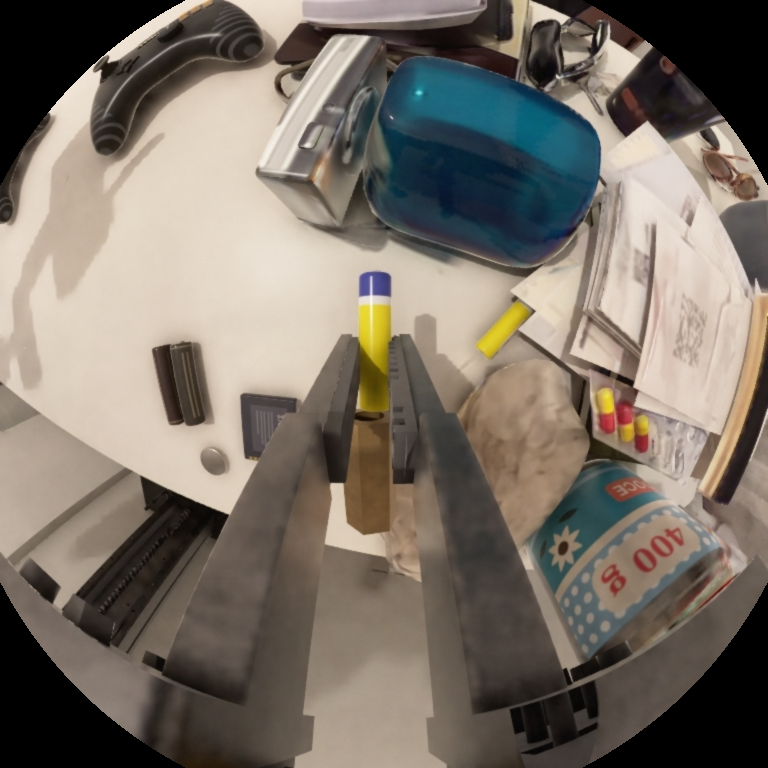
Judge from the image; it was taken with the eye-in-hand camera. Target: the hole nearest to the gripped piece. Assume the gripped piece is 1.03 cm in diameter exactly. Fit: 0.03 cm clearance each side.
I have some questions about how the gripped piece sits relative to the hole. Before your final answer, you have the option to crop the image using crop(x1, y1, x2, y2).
crop(290, 290, 470, 470)
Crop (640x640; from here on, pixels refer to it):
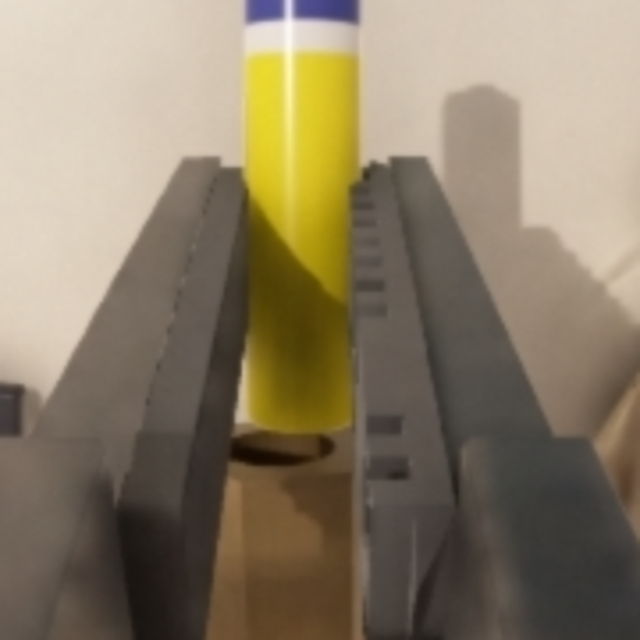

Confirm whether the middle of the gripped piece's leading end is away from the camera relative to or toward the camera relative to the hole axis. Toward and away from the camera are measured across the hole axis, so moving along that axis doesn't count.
toward

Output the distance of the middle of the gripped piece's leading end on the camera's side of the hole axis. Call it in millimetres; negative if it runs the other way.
+3.7

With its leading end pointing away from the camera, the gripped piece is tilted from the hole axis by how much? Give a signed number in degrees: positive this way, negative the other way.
-4

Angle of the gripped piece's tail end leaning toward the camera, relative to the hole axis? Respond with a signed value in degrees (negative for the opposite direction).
-4

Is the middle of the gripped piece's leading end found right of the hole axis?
yes
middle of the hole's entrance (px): (278, 446)
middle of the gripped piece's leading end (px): (302, 423)
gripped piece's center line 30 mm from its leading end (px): (302, 88)
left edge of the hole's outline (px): (220, 448)
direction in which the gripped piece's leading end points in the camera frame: [0.00, 0.99, 0.15]
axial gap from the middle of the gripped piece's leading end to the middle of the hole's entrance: 3.4 mm
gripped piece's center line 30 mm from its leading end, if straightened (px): (296, 86)
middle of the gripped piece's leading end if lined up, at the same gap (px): (277, 412)
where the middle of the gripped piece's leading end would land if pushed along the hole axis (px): (303, 459)
